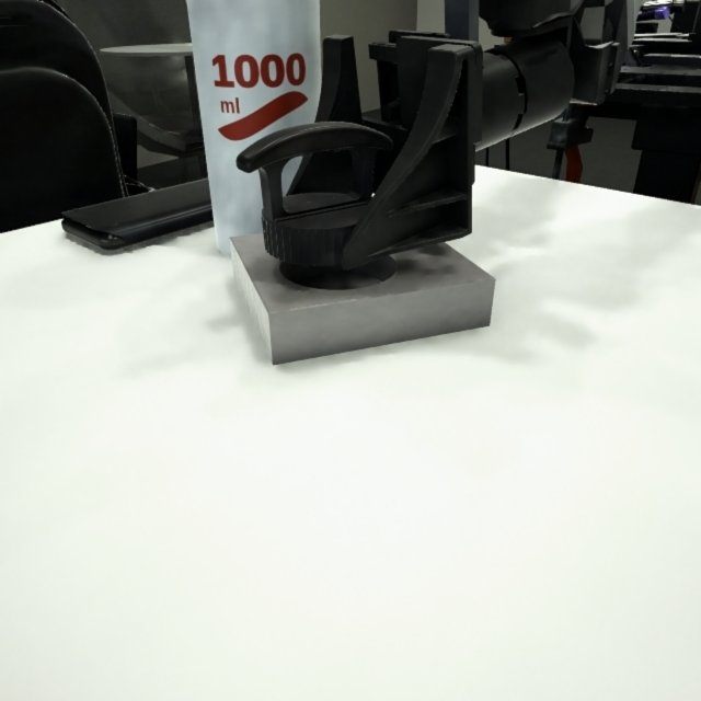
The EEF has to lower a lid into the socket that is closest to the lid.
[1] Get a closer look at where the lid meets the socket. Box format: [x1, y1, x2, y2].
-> [160, 60, 430, 330]
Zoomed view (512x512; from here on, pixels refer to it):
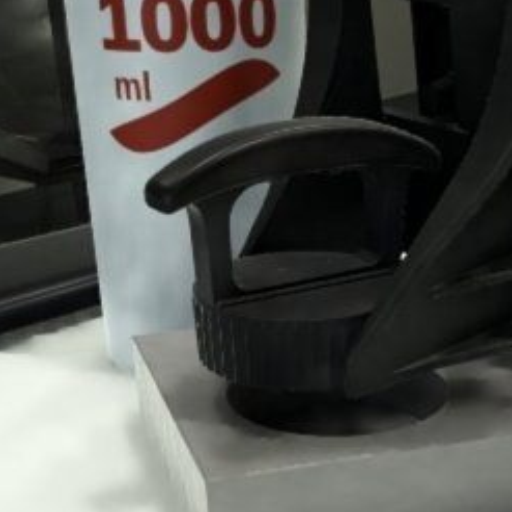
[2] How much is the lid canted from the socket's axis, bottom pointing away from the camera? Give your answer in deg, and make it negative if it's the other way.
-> 1
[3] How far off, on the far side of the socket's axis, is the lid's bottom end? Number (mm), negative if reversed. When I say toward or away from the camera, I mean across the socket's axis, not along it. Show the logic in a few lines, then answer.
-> Bottom at (304, 350), socket at (338, 389)
Gap along the axis ≈ 14.8 mm
Pushed straight in, it lands at (306, 393)
Its miss has a component of 2.6 px closer to the camera
Scale that way ≈ 1.17 px/mm
Offset = 2.6 / 1.17 = 2.2 mm
=> -2.2
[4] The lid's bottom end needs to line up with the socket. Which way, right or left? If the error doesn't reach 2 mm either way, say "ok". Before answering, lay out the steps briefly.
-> Bottom at (304, 350), socket at (338, 389)
Gap along the axis ≈ 14.8 mm
Pushed straight in, it lands at (306, 393)
Its miss has a component of 31.9 px left
Scale that way ≈ 3.04 px/mm
Offset = 31.9 / 3.04 = 10.5 mm
=> right
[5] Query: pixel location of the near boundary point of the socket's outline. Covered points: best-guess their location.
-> (340, 436)
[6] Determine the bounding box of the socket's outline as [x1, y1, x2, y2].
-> [226, 350, 449, 436]
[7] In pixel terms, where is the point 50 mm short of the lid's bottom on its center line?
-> (300, 190)
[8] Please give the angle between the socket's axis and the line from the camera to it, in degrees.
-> 68 degrees
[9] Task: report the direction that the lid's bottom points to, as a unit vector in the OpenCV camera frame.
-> [0.00, 0.86, 0.52]
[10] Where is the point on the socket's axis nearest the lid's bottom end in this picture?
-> (337, 347)
